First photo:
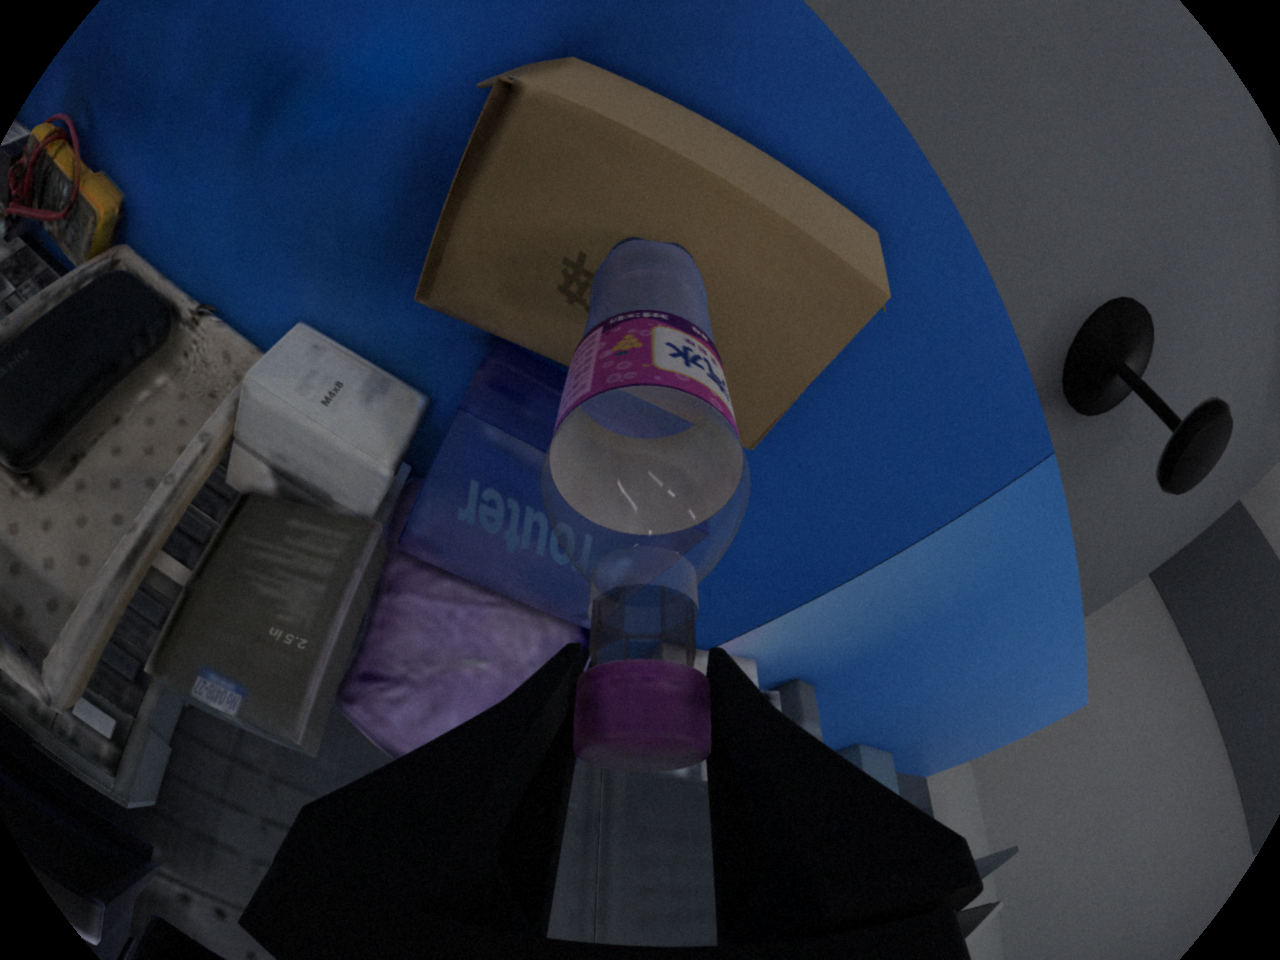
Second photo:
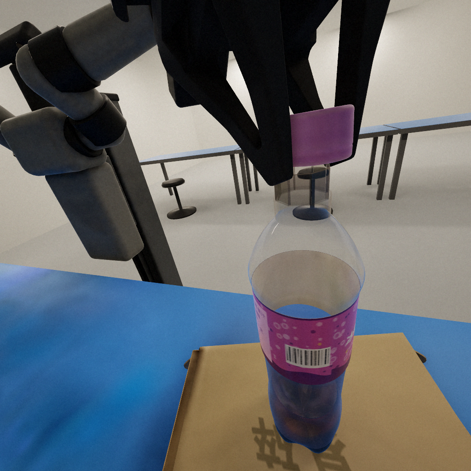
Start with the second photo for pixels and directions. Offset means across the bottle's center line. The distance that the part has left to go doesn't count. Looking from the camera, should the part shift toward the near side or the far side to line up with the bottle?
Far side
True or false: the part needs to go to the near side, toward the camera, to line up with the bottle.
False
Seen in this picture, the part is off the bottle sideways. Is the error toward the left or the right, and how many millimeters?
Toward the right, 3.5 mm
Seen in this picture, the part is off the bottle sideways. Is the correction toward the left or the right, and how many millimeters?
Toward the left, 3.5 mm
